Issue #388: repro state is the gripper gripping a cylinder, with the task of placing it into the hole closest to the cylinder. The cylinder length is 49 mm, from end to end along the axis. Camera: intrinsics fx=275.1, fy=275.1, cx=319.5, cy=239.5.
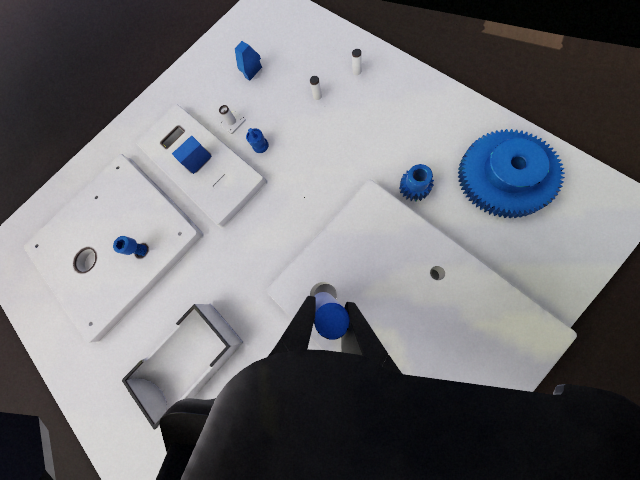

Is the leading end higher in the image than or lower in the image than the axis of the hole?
lower

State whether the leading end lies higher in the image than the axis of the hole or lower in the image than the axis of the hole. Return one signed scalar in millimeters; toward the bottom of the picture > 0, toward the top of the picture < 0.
6.4

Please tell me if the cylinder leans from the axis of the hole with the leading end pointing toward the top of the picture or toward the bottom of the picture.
up

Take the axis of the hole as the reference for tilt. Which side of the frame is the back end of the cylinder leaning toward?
Right

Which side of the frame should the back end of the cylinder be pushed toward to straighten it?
Left

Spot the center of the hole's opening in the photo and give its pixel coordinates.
(323, 295)

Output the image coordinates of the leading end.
(323, 305)

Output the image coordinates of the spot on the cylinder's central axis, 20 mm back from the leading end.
(326, 310)

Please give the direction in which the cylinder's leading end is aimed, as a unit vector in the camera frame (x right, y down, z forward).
[-0.07, 0.09, 0.99]

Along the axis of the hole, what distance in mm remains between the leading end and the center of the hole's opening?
Can't tell exactly when looking along the axis: probably 0 to 11 mm. A look from the side would help.

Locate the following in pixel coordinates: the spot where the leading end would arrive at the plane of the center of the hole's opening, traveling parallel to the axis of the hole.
(325, 305)

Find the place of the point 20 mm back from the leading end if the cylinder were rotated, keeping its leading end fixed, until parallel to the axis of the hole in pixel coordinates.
(318, 304)

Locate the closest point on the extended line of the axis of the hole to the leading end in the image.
(321, 294)
